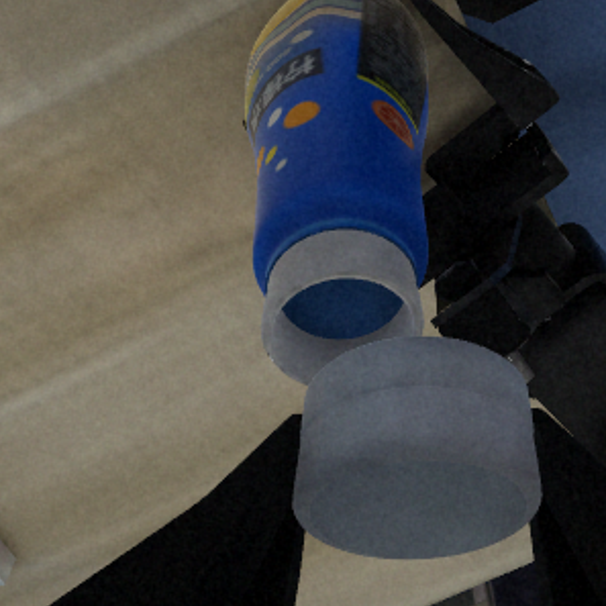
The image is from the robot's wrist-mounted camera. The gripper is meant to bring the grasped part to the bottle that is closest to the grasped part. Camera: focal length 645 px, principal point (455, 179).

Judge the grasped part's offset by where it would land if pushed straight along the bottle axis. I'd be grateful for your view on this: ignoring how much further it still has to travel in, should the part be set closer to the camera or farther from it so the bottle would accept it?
farther
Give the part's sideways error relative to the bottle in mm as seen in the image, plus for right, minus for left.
+13.4 mm
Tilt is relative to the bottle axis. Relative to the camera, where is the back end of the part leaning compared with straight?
Away from the camera
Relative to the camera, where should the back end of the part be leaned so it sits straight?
Toward the camera
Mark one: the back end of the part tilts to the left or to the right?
left
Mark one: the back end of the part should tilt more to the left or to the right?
right
